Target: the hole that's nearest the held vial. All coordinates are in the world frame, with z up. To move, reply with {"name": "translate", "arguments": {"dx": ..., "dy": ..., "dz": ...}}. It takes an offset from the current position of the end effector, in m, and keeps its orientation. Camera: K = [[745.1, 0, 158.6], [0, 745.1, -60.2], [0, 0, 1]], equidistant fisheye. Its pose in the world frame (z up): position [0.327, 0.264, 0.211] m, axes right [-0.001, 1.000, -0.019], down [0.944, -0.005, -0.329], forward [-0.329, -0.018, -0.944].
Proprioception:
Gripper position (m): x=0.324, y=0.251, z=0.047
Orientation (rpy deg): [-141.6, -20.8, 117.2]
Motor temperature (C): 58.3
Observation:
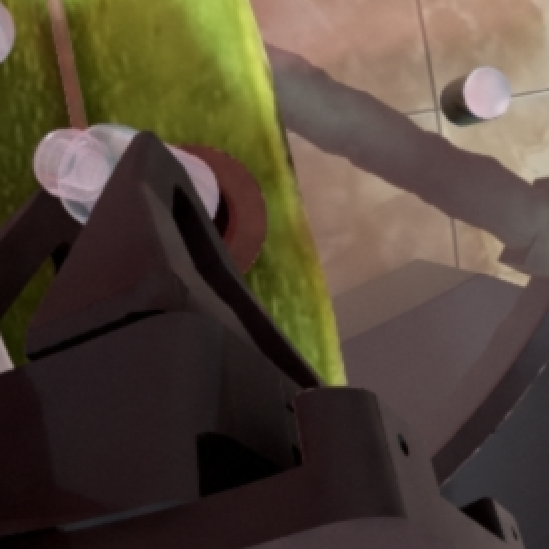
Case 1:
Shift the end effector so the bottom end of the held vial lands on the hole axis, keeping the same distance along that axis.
{"name": "translate", "arguments": {"dx": 0.006, "dy": 0.003, "dz": 0.000}}
